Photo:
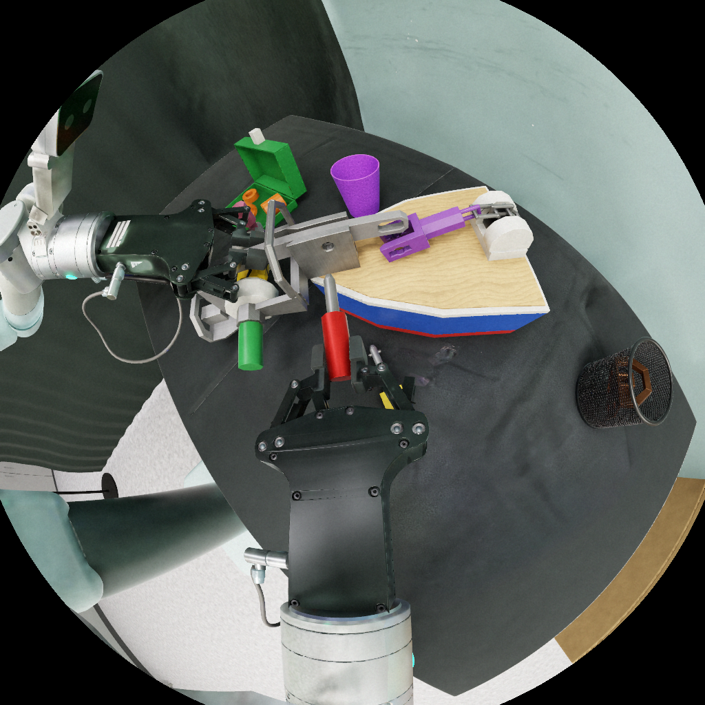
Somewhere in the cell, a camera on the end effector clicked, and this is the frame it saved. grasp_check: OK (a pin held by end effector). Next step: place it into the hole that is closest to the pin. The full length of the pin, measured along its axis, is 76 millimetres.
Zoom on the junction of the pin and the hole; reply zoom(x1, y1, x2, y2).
zoom(270, 210, 370, 310)
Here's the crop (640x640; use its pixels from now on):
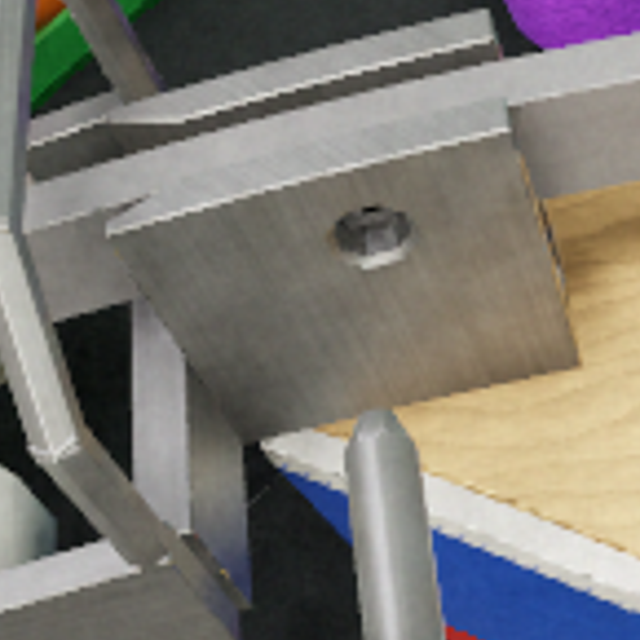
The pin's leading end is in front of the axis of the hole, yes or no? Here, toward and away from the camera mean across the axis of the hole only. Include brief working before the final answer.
Leading end at (376, 417), hole at (373, 236)
Gap along the axis ≈ 28.9 mm
Pushed straight in, it lands at (358, 226)
Its miss has a component of 11.6 px toward the viewer
Scale that way ≈ 5.19 px/mm
Offset = 11.6 / 5.19 = 2.2 mm
Final answer: yes
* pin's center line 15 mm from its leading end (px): (391, 530)
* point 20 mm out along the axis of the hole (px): (386, 364)
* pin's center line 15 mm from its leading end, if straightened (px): (388, 529)
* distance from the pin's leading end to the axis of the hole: 2.8 mm
